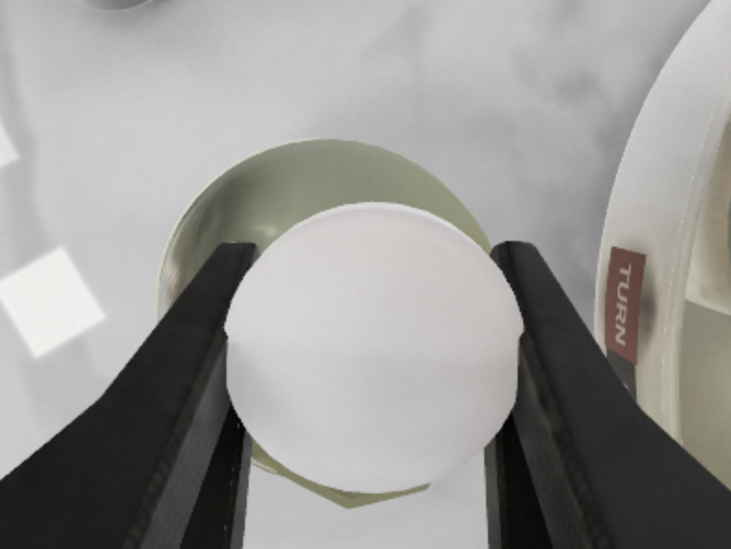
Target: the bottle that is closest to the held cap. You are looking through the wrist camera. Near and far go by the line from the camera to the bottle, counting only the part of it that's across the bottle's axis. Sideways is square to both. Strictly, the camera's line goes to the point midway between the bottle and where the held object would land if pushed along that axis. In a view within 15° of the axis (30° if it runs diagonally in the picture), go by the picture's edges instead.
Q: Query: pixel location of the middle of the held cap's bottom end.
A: (373, 334)
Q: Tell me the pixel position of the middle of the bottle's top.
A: (365, 416)
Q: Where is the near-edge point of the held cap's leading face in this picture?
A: (322, 210)
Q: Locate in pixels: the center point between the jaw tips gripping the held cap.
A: (375, 272)
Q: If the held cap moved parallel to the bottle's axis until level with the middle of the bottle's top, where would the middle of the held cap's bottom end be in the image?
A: (369, 326)
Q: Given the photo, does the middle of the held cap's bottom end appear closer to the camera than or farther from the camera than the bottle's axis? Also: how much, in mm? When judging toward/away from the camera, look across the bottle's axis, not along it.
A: 10.8 mm closer
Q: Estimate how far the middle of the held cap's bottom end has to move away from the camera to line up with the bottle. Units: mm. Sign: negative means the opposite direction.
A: +10.8
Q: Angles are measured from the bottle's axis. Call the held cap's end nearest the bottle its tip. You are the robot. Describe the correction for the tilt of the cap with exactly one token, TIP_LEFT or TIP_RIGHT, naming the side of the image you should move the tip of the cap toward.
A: TIP_LEFT
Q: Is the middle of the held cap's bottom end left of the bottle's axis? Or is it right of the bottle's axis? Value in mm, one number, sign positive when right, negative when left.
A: +4.7
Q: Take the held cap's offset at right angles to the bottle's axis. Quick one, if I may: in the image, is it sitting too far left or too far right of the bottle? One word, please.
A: right
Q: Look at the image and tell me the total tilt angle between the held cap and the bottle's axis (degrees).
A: 6
